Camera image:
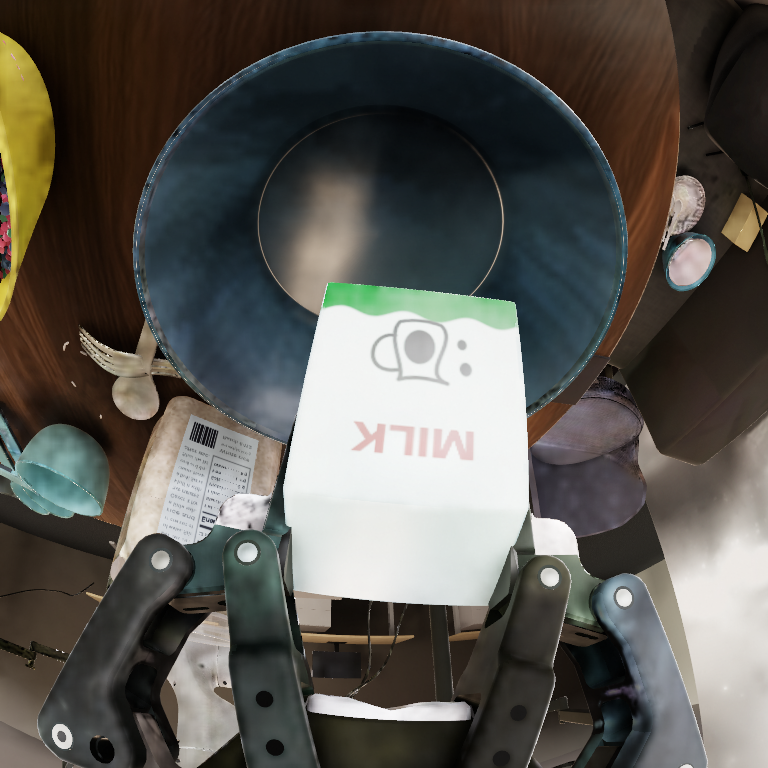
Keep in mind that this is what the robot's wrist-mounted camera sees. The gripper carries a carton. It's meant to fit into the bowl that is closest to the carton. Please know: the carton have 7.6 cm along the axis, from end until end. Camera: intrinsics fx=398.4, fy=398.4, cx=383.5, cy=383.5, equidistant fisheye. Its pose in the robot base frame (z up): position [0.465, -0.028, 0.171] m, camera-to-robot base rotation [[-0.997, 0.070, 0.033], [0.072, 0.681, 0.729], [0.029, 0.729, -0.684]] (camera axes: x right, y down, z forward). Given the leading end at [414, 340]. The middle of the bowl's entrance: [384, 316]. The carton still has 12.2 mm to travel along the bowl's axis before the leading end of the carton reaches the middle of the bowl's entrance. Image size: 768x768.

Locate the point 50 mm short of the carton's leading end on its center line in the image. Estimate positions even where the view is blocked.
[400, 503]
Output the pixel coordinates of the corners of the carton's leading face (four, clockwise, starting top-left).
[327, 280], [516, 300], [475, 385], [340, 371]
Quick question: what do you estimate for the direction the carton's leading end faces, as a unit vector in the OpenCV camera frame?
[0.10, -0.89, 0.44]
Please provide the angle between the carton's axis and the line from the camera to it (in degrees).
57°
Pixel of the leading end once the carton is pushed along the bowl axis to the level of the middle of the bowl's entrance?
[411, 317]
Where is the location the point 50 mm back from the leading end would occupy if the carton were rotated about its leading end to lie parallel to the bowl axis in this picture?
[431, 484]
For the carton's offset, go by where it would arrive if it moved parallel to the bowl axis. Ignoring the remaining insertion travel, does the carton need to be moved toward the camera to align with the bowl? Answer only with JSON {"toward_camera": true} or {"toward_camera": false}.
{"toward_camera": true}
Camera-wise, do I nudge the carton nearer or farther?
nearer
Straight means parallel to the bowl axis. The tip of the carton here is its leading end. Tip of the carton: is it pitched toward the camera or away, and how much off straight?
Toward, 16°
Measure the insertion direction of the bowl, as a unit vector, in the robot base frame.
[0.00, 0.00, -1.00]
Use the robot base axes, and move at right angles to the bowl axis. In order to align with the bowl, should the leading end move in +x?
Yes
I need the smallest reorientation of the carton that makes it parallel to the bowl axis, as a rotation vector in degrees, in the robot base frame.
[16, -9, 0]
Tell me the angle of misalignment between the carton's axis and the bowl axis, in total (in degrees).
18°
